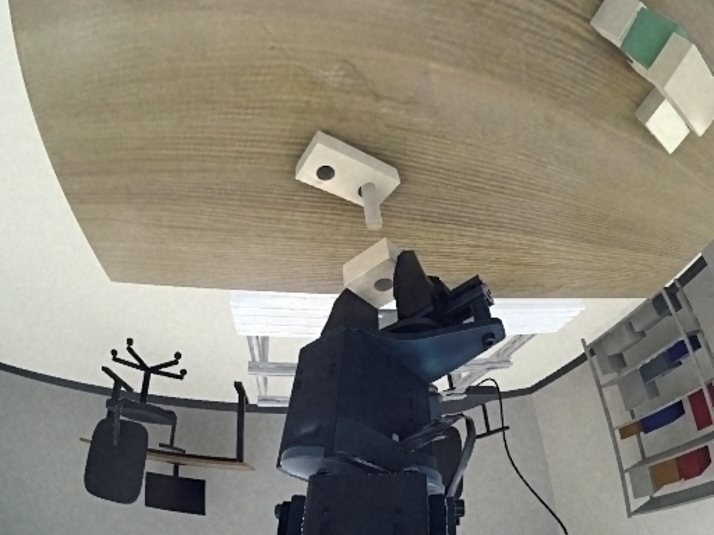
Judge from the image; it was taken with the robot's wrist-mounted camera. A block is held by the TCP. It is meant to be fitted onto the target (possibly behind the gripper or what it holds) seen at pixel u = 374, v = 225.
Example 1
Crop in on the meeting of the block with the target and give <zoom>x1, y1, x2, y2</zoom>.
<zoom>320, 210, 460, 350</zoom>
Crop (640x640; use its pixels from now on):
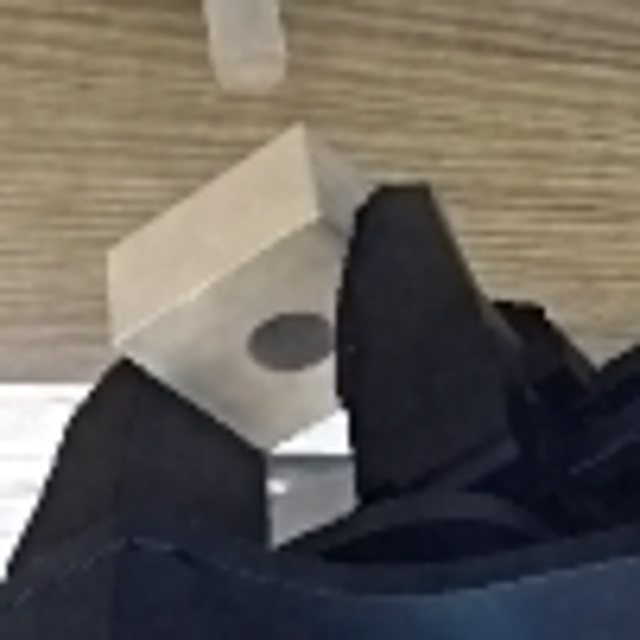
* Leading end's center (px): [275, 248]
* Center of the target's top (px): [252, 71]
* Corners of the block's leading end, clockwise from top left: [101, 251], [301, 115], [443, 246], [253, 362]
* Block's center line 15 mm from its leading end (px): [291, 343]
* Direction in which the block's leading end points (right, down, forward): [-0.08, -0.72, 0.69]
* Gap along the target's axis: 20 mm
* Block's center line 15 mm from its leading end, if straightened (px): [291, 353]
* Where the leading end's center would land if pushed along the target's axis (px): [256, 122]
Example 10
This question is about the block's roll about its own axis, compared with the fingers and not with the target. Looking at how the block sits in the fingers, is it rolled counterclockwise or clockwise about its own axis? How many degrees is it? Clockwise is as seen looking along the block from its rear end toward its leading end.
Clockwise, 2°
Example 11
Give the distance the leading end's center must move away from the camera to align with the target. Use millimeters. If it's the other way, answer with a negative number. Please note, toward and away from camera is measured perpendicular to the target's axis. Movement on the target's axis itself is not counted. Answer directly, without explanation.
-9
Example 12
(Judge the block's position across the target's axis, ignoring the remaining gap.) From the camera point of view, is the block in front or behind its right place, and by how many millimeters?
Behind, 9 mm
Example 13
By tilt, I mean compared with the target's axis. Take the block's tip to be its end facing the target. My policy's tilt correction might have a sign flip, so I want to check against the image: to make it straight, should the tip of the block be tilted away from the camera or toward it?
The tip should be tilted toward the camera.
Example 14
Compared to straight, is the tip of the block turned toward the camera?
No
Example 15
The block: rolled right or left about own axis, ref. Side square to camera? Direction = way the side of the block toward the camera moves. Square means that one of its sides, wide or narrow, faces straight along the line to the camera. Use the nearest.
Left
